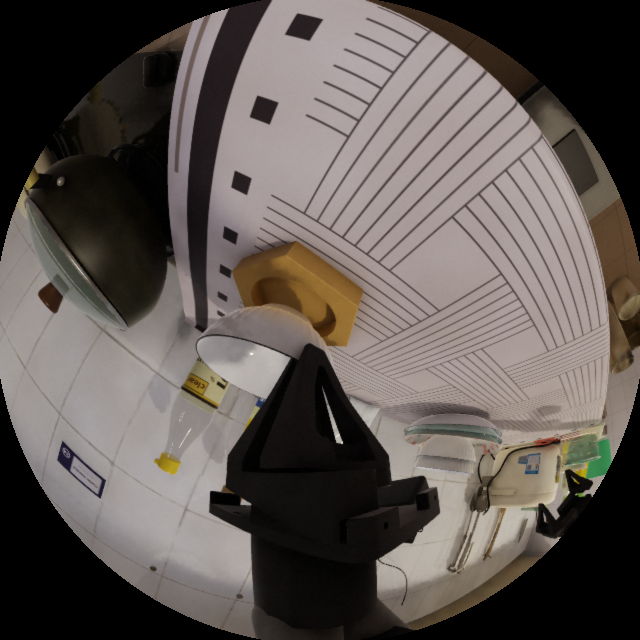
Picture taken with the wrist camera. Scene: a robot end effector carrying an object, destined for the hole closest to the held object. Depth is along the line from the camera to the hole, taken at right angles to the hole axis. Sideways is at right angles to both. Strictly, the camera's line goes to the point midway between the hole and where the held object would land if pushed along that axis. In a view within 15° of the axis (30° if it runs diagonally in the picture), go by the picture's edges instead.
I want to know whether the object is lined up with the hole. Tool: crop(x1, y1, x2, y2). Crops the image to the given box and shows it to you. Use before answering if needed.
crop(190, 190, 390, 390)
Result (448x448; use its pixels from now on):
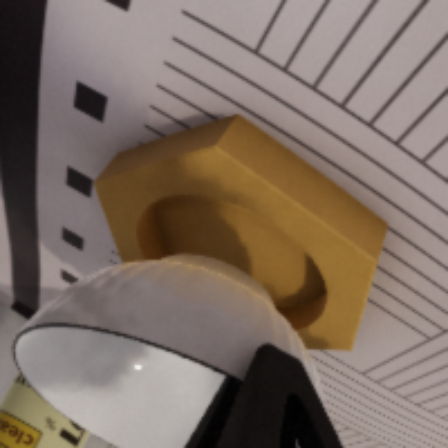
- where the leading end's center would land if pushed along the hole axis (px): (222, 277)
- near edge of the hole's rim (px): (258, 214)
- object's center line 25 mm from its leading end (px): (189, 353)
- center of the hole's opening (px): (227, 272)
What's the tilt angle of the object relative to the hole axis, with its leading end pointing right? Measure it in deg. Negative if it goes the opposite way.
-4
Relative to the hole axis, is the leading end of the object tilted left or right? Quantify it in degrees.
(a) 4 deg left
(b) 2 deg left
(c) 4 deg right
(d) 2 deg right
a
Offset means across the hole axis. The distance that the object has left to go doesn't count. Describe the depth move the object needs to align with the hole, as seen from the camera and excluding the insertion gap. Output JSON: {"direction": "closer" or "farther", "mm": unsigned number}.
{"direction": "closer", "mm": 5.3}
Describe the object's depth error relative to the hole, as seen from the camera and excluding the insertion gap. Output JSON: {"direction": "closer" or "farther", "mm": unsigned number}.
{"direction": "farther", "mm": 5.3}
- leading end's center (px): (210, 301)
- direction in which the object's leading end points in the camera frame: [0.22, -0.76, 0.60]
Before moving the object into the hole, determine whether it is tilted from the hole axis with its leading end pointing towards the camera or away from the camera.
away
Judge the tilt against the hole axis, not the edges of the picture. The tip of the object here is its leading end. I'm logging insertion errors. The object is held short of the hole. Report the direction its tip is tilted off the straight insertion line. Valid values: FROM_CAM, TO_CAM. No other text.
FROM_CAM
